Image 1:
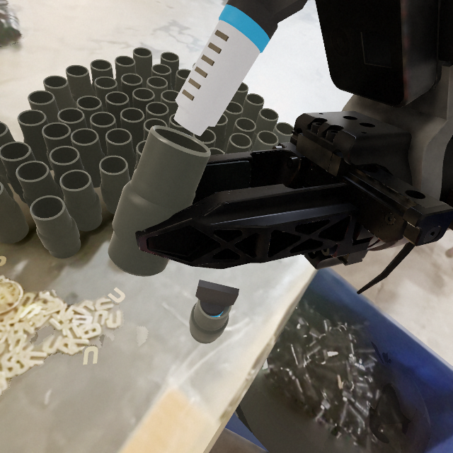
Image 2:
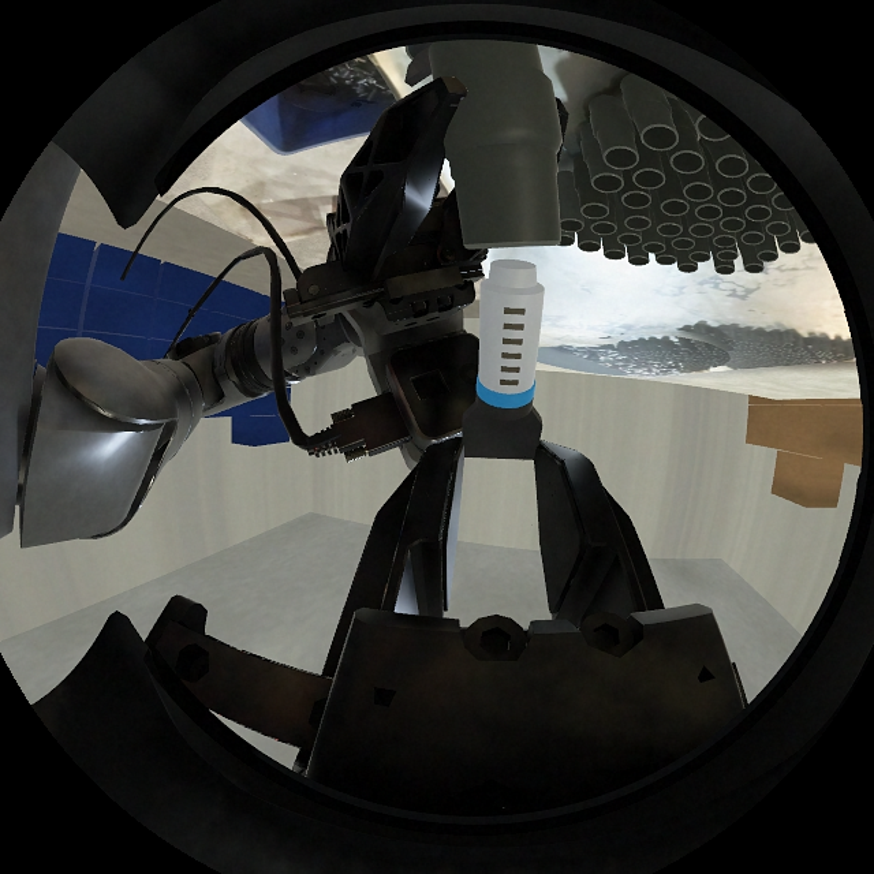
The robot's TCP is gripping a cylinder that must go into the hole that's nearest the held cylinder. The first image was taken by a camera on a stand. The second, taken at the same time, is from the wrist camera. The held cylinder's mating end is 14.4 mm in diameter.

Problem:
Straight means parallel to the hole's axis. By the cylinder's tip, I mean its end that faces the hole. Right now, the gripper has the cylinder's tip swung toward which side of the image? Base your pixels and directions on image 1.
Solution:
Left
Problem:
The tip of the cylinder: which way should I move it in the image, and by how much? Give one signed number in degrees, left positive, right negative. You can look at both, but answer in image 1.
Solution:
-10°
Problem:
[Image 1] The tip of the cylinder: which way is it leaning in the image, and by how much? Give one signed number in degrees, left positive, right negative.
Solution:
10°
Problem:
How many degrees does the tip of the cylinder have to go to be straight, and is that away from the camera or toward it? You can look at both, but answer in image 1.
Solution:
2°, away from the camera
